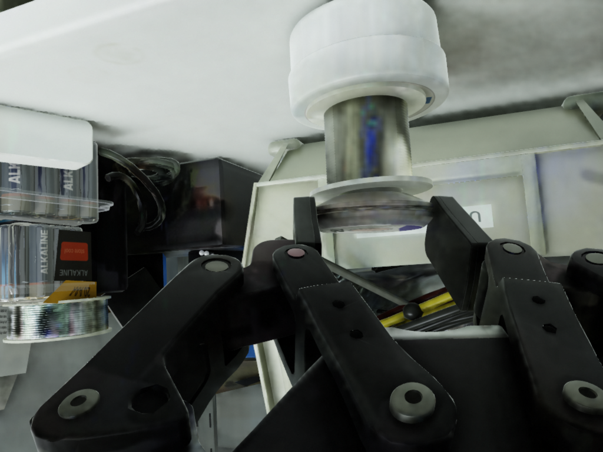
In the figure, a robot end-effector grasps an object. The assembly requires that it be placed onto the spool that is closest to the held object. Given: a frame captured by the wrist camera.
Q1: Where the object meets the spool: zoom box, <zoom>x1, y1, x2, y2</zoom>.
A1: <zoom>240, 100, 500, 360</zoom>
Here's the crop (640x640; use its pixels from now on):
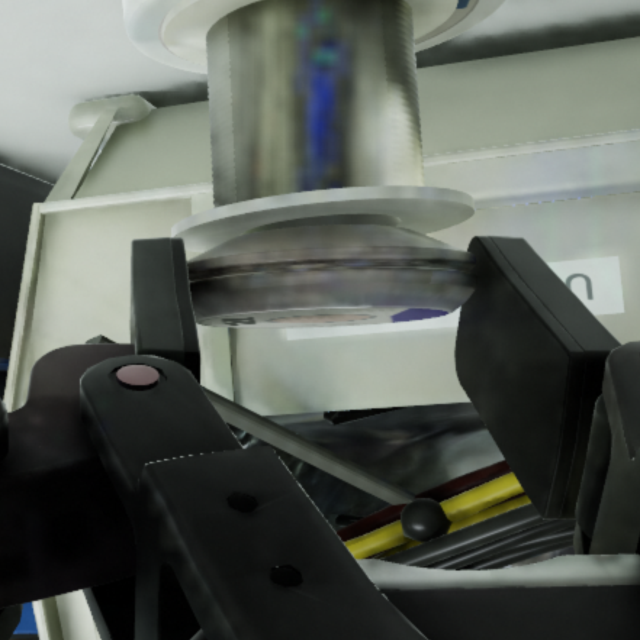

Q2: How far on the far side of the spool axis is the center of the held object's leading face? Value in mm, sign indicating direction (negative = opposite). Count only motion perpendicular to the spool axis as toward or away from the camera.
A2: -3.0

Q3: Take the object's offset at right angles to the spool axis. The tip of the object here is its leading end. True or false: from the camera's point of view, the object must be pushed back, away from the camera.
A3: True

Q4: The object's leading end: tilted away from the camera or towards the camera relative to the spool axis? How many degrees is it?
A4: Towards, 0.6°

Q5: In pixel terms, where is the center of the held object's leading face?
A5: (320, 239)

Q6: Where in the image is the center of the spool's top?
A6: (318, 230)

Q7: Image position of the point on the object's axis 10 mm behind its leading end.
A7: (323, 309)

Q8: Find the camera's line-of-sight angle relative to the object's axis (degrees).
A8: 82.0°

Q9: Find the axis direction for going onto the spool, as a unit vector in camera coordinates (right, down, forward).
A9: [-0.06, -0.99, 0.10]

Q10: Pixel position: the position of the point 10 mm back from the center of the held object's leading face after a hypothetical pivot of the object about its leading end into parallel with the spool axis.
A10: (325, 309)

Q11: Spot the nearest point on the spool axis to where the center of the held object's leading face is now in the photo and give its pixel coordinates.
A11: (319, 242)
